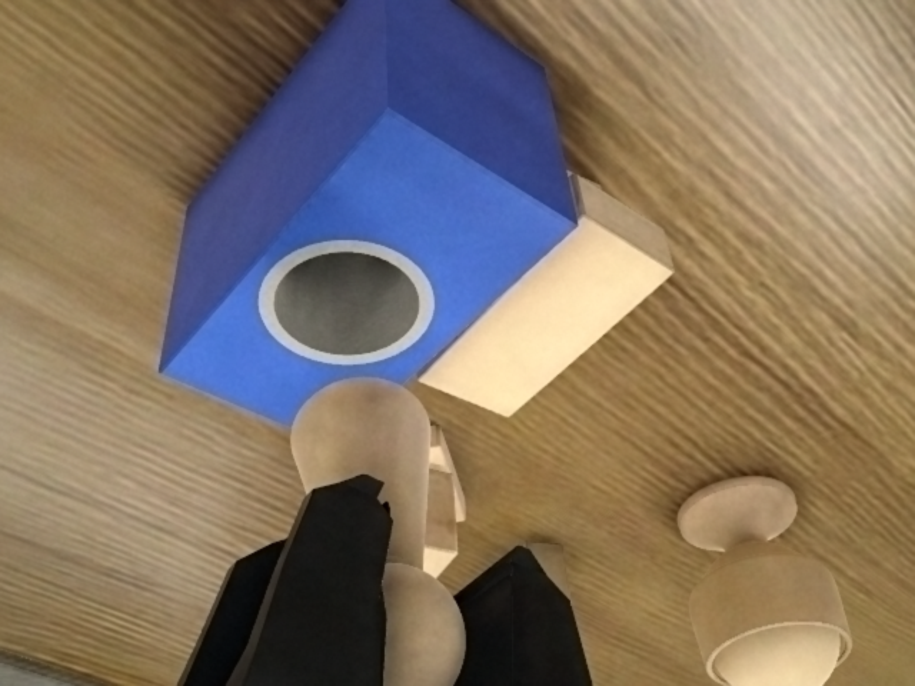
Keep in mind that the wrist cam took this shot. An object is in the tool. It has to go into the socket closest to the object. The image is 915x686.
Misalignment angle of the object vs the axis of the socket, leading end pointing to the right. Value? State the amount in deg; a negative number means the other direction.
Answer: -4

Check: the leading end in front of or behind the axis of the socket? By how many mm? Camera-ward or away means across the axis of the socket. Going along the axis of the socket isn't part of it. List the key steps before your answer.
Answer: Leading end at (361,435), socket at (347,306)
Gap along the axis ≈ 38.3 mm
Pushed straight in, it lands at (361,284)
Its miss has a component of 21.7 px toward the viewer
Scale that way ≈ 3.57 px/mm
Offset = 21.7 / 3.57 = 6.1 mm
Answer: 6.1 mm in front

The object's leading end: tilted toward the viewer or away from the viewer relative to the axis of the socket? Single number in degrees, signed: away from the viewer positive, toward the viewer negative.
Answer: 18

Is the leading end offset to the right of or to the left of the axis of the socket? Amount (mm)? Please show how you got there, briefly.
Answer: Leading end at (361,435), socket at (347,306)
Gap along the axis ≈ 38.3 mm
Pushed straight in, it lands at (361,284)
Its miss has a component of 14.0 px to the right
Scale that way ≈ 4.99 px/mm
Offset = 14.0 / 4.99 = 2.8 mm
Answer: 2.8 mm right
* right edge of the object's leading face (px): (430,433)
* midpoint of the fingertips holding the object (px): (404,554)
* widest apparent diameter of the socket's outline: 146 px
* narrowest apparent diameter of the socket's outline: 103 px
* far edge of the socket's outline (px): (347,355)
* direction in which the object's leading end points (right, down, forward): [-0.15, -0.47, 0.87]
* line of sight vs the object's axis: 33 deg
